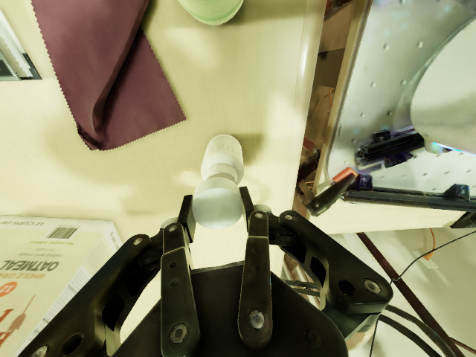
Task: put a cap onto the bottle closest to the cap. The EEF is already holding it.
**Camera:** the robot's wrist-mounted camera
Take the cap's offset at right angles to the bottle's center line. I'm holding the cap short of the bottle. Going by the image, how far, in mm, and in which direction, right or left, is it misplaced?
2 mm, left
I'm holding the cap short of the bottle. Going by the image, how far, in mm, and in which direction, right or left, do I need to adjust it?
2 mm, right
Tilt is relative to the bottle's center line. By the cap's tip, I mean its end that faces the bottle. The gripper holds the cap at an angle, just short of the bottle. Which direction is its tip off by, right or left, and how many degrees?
Left, 5 degrees
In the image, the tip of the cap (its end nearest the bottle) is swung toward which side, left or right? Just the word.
left
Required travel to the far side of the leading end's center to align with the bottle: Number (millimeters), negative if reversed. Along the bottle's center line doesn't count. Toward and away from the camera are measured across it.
0
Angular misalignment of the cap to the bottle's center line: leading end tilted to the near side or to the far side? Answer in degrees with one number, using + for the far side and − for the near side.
+7
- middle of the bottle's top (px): (221, 186)
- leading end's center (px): (217, 198)
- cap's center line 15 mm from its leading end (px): (218, 208)
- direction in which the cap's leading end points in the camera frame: [-0.14, -0.47, 0.87]
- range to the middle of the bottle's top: 16.9 cm
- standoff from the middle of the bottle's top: 19 mm
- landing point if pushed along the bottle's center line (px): (219, 186)
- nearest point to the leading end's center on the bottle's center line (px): (220, 197)
